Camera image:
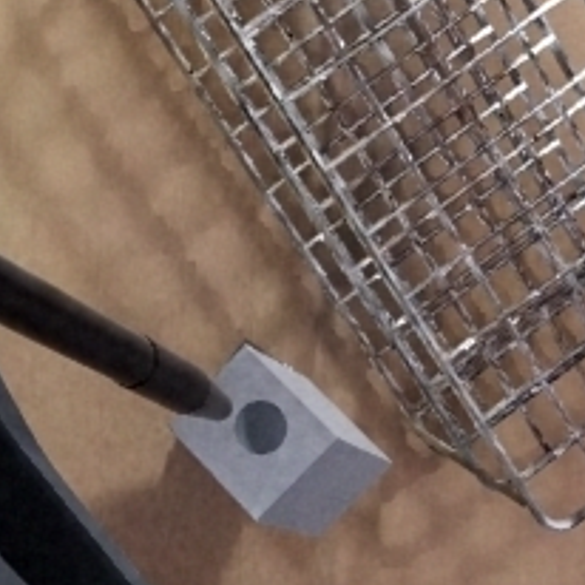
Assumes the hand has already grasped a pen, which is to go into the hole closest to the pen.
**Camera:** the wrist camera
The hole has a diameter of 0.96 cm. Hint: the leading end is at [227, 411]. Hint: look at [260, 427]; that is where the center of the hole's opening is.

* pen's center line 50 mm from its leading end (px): [108, 346]
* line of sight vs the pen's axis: 22°
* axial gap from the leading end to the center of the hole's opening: 21 mm
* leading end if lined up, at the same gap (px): [224, 412]
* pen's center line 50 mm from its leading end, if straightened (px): [118, 366]
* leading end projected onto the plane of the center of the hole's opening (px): [263, 426]

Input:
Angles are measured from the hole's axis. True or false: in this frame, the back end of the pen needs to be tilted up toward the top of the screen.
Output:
False

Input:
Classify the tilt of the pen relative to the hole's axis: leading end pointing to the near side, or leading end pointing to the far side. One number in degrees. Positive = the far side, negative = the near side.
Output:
-3
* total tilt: 4°
